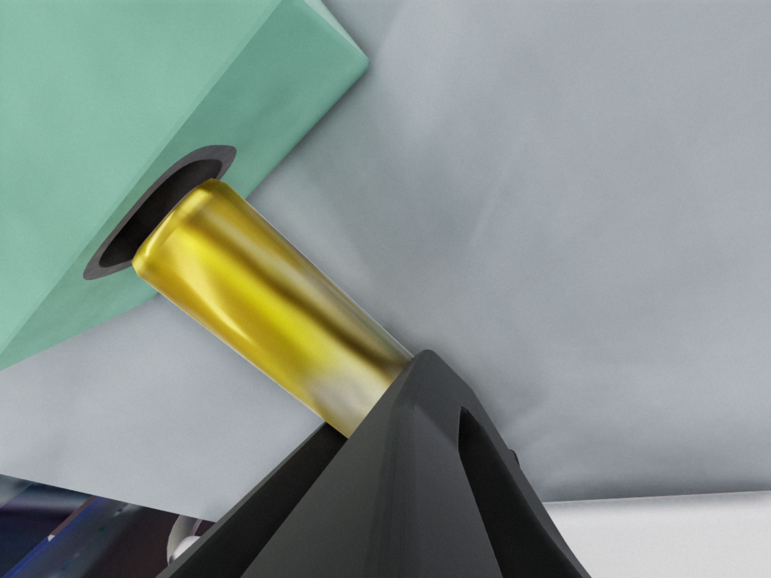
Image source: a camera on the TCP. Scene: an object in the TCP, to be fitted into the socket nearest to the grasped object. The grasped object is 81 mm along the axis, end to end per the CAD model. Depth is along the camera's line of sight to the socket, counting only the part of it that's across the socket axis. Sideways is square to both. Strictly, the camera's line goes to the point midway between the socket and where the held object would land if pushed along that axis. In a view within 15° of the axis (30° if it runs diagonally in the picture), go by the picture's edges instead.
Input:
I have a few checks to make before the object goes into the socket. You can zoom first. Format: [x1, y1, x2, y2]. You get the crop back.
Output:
[60, 80, 490, 510]
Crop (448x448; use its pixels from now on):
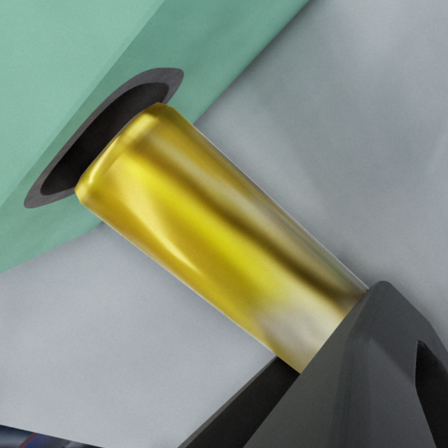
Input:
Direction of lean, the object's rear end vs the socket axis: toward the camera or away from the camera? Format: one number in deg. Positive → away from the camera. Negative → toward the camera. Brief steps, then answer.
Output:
If it were straight, the object would be seen about 73° from end-on
It's seen about 83° from end-on
Its rear end leans 83 - 73 = 10° away from the camera, so its leading end points toward the camera
Answer: 10
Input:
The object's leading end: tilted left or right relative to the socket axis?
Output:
Left
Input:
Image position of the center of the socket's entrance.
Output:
(105, 140)
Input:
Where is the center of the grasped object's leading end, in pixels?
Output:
(113, 144)
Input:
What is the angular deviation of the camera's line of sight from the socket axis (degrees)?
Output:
72°
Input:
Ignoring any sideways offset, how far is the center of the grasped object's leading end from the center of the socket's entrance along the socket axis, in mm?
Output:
1.1 mm
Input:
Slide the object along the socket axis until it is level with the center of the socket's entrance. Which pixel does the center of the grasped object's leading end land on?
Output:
(108, 138)
